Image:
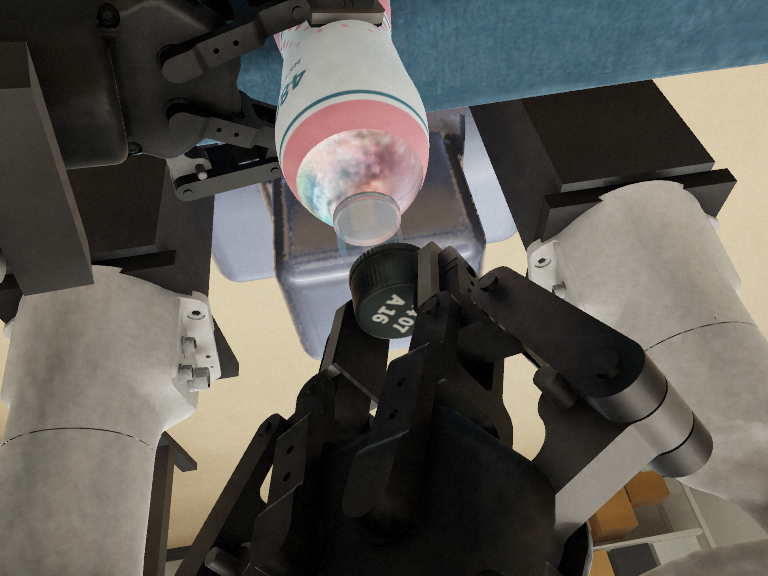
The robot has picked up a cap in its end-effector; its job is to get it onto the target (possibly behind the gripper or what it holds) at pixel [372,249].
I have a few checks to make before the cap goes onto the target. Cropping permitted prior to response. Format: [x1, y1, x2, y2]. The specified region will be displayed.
[310, 180, 490, 360]
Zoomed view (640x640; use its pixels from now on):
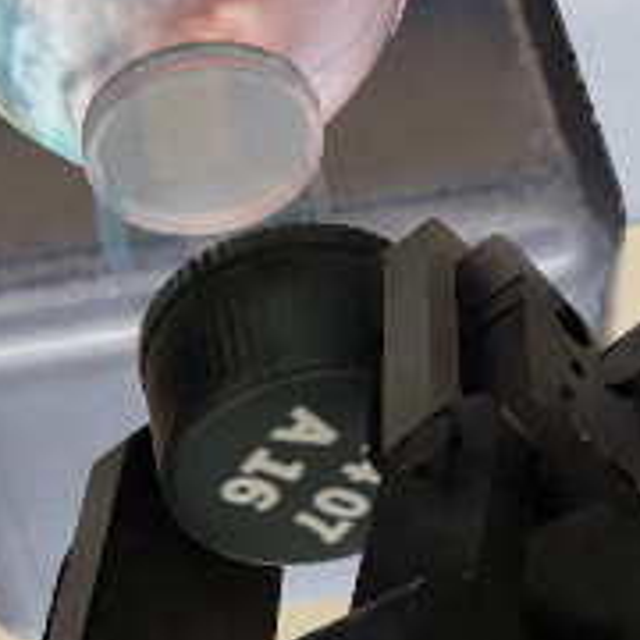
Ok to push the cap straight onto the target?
Not yet. Tilt the cap's rear end 6° away from the viewer, pivoting on its leading end. Move the cap 5 mm to the left. Then guide it straight on.
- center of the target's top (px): (221, 246)
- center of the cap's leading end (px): (288, 336)
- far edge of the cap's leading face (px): (306, 436)
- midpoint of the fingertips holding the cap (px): (324, 436)
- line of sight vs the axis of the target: 49°
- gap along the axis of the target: 14 mm
